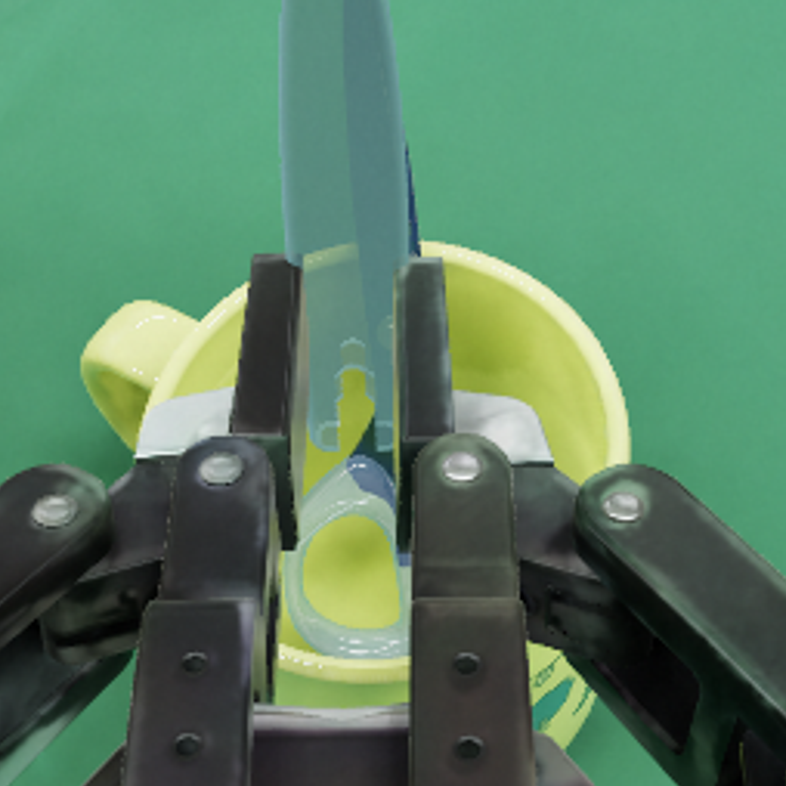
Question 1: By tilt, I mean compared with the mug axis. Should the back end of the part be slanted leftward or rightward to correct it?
It should be slanted leftward.
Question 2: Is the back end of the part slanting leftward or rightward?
It slants rightward.
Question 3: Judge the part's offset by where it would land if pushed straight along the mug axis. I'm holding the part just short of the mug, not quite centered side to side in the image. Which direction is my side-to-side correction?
Rightward.
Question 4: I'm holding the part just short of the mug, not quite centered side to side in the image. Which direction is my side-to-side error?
Leftward.
